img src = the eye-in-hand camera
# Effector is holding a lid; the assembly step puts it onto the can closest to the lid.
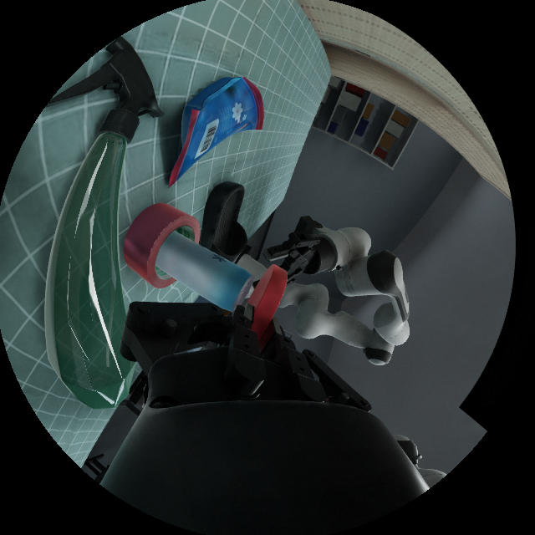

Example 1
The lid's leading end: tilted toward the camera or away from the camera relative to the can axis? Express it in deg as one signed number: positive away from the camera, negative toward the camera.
-10
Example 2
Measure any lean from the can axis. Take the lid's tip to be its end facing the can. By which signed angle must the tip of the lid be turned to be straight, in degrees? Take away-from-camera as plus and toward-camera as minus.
+10°
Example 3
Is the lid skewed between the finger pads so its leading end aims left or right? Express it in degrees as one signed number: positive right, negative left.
-89
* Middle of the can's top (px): (244, 294)
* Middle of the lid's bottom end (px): (250, 305)
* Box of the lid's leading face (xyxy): [228, 263, 274, 347]
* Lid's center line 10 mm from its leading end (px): (258, 309)
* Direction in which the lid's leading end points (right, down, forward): [-0.87, -0.49, -0.10]
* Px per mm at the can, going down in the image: 0.9
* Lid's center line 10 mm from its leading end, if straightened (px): (258, 309)
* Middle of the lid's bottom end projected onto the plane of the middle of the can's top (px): (239, 299)
